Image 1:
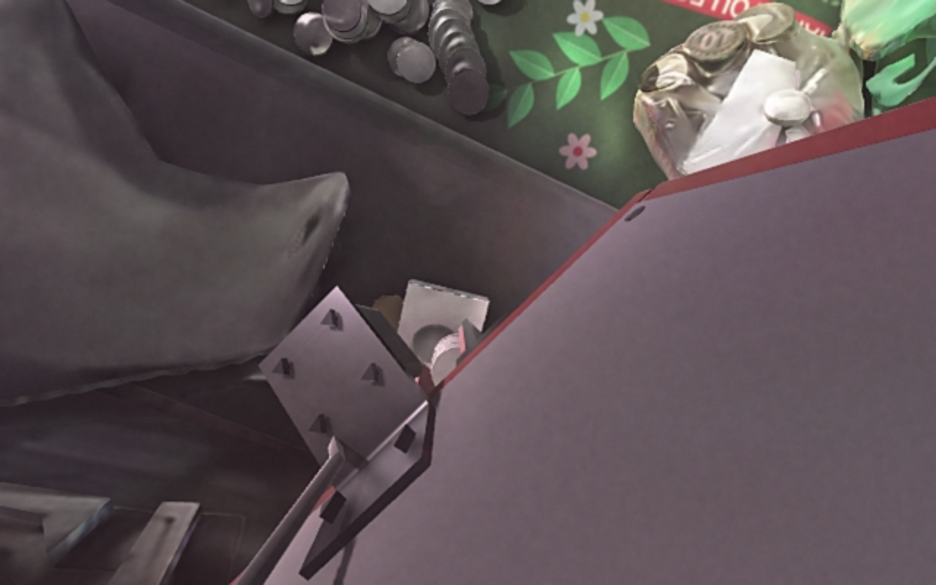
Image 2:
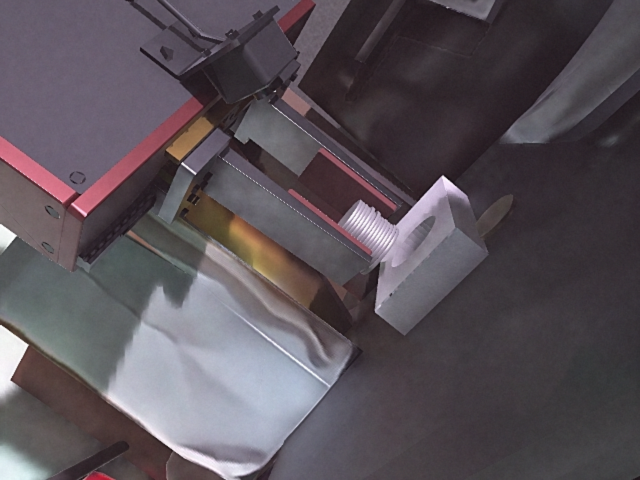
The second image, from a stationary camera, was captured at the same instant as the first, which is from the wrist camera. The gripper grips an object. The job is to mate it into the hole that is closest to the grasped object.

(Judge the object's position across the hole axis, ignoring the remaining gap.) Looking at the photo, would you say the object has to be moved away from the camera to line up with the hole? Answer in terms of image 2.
No
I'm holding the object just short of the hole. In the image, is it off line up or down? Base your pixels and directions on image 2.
down
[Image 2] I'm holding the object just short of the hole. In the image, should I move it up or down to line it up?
up
